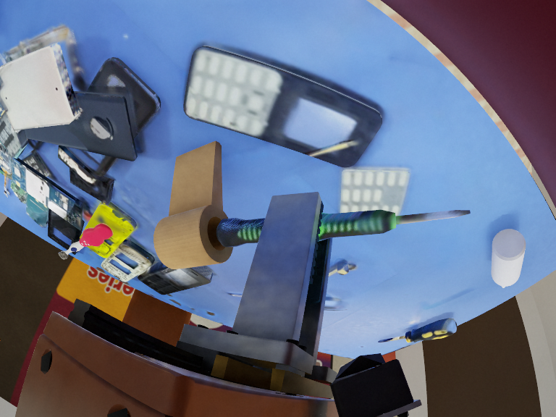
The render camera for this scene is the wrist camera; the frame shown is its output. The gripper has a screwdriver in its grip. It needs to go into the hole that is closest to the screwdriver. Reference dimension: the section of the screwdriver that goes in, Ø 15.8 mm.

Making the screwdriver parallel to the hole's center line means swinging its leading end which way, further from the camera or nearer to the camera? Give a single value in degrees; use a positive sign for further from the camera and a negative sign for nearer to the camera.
0
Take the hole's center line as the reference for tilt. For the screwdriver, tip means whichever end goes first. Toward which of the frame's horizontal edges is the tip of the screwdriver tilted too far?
Toward the top edge
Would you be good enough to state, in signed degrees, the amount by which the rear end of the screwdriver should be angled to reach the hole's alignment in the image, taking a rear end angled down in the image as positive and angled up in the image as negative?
-7°
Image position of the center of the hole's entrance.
(217, 233)
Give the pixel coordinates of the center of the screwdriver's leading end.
(221, 233)
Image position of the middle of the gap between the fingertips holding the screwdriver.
(304, 216)
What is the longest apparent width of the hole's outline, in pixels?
34 px
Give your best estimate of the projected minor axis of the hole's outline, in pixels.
19 px
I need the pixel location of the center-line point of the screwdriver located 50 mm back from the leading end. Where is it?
(308, 227)
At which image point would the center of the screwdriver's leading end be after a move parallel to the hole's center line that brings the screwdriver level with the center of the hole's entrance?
(218, 233)
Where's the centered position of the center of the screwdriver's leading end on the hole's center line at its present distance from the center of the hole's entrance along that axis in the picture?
(221, 232)
